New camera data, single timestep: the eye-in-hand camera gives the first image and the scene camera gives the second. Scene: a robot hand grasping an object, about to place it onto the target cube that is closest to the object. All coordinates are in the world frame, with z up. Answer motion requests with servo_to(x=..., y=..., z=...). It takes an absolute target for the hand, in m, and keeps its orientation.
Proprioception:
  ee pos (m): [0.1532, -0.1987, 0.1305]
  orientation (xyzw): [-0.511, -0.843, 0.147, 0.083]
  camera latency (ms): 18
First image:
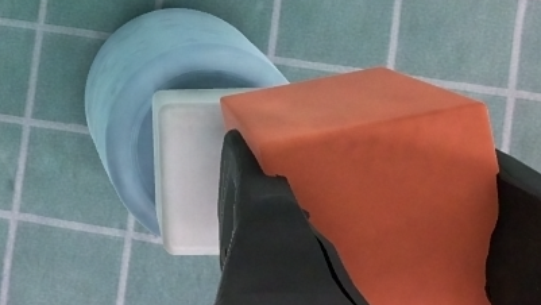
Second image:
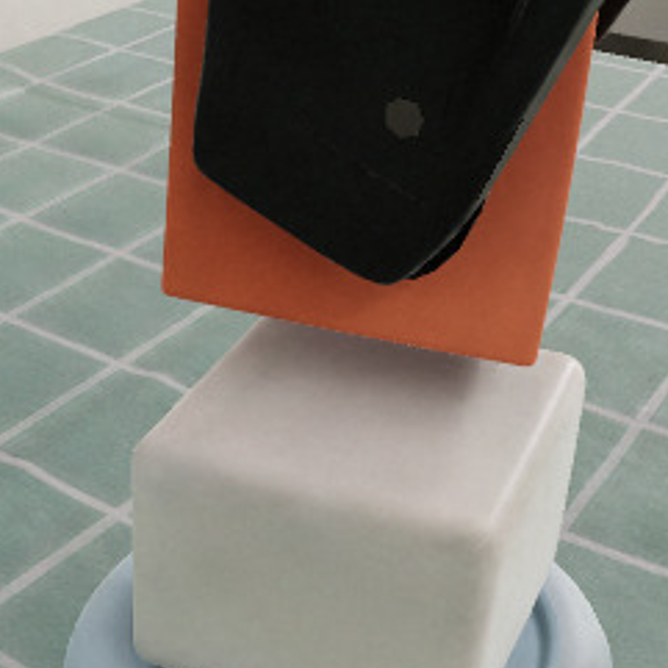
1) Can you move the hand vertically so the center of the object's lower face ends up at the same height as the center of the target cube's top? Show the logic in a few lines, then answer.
Now at [0.1532, -0.1987, 0.1305]
Move by [0.0000, 0.0000, -0.0067]
x: 0.1532 + 0.0000 = 0.1532
y: -0.1987 + 0.0000 = -0.1987
z: 0.1305 - 0.0067 = 0.1238
Answer: servo_to(x=0.1532, y=-0.1987, z=0.1238)
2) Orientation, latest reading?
[-0.511, -0.843, 0.147, 0.083]
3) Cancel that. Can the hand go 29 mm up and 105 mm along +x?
servo_to(x=0.2582, y=-0.1987, z=0.1595)
